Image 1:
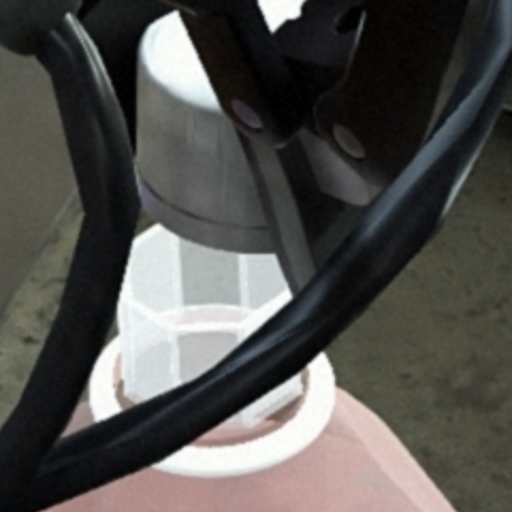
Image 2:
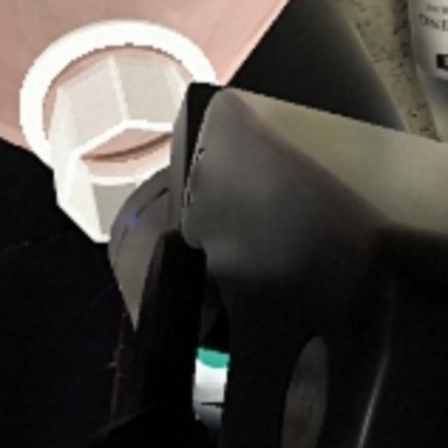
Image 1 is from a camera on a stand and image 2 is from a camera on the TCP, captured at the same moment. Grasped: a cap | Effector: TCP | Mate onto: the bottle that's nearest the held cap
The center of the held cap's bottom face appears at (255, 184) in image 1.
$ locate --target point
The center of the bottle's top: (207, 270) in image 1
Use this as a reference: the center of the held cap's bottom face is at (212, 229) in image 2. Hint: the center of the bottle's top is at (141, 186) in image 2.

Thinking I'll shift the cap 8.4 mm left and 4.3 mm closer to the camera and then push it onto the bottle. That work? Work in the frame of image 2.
Not yet. Tilt the cap's rear end 5.1° left and 2.6° closer to the camera, pivoting on its leading end. Then make that move, and push it straight on.
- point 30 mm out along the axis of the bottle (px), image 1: (194, 89)
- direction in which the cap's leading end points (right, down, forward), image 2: [-0.34, -0.66, 0.67]
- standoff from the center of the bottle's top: 8.8 mm
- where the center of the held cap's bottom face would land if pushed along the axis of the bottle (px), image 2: (200, 192)
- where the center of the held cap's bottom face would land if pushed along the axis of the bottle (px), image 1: (258, 236)
